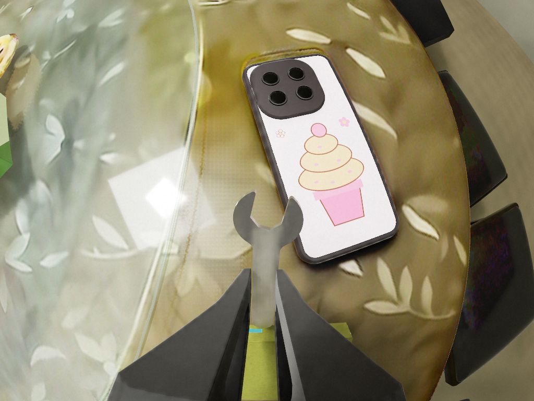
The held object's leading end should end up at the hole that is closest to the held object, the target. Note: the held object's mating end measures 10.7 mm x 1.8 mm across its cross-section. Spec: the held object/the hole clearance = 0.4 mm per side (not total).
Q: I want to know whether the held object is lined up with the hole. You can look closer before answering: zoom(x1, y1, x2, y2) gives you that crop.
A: zoom(200, 250, 310, 360)
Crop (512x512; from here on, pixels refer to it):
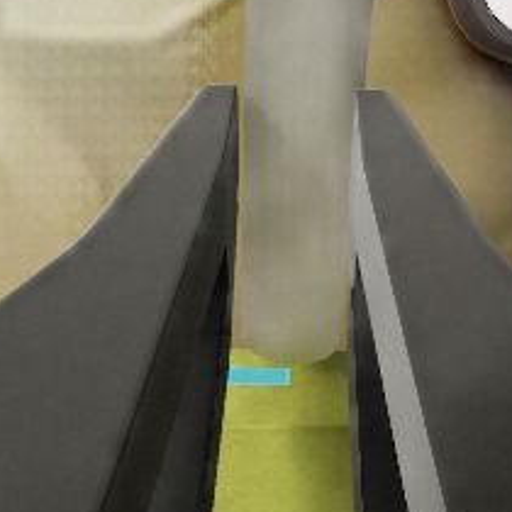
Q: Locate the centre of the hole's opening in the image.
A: [234, 375]
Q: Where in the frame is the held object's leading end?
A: [289, 358]
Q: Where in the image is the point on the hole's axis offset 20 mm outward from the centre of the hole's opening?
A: [233, 238]
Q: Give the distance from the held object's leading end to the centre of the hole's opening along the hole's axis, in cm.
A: 0.6 cm
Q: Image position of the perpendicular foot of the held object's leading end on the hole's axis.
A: [234, 339]
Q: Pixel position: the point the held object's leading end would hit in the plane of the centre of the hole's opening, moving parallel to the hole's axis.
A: [288, 393]
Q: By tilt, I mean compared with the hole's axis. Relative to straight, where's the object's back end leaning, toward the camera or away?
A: It's leaning toward the camera.
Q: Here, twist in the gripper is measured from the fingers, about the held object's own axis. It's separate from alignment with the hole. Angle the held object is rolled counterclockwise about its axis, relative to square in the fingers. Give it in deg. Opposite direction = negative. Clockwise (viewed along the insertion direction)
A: -3
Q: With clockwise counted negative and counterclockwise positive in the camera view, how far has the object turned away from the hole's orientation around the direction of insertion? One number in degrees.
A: -4°
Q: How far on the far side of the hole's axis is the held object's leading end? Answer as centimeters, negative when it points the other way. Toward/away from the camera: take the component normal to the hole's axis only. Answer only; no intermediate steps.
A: -0.3
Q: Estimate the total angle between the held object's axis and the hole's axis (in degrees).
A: 16°
